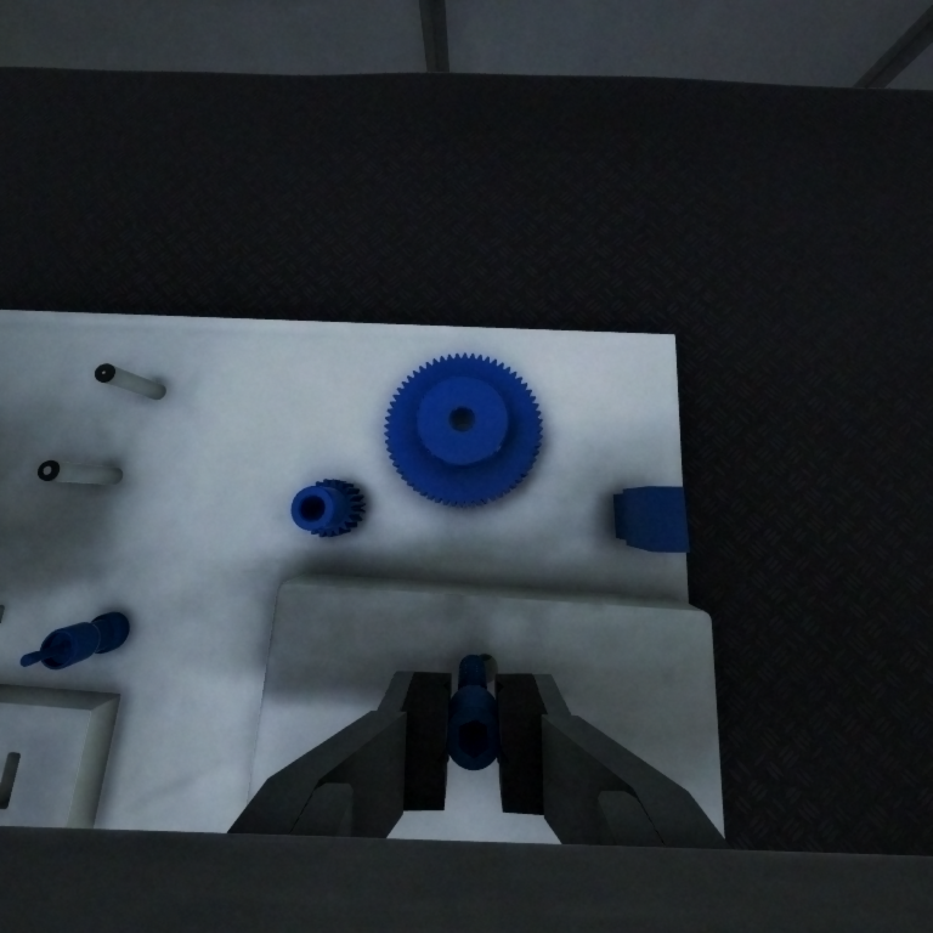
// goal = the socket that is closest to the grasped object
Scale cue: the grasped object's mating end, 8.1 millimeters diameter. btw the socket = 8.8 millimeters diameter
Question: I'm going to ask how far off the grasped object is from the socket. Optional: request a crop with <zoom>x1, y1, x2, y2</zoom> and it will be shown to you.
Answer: <zoom>370, 600, 530, 760</zoom>
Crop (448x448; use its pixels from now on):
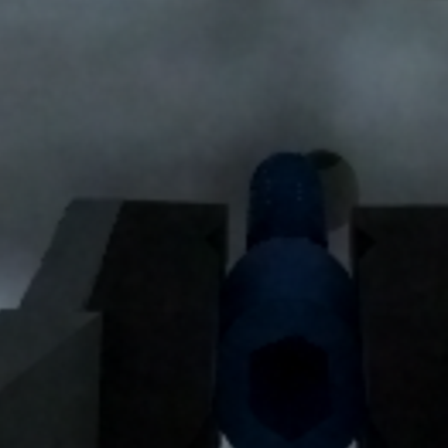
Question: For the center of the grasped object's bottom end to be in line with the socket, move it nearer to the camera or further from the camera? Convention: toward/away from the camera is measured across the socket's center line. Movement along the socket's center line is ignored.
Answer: Further
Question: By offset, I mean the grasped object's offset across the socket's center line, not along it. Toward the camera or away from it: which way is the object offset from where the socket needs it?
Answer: Toward
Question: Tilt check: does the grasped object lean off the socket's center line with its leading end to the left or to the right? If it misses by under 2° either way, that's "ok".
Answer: ok
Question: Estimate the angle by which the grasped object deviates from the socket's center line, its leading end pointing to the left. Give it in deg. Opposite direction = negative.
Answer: 1
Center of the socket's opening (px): x=321, y=191
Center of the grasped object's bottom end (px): x=285, y=188
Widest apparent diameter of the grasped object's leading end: 80 px
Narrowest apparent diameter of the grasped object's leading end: 72 px
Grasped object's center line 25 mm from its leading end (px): x=289, y=359
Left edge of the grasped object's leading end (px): x=249, y=189
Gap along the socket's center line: 6.2 mm
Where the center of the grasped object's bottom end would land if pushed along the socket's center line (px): x=286, y=158
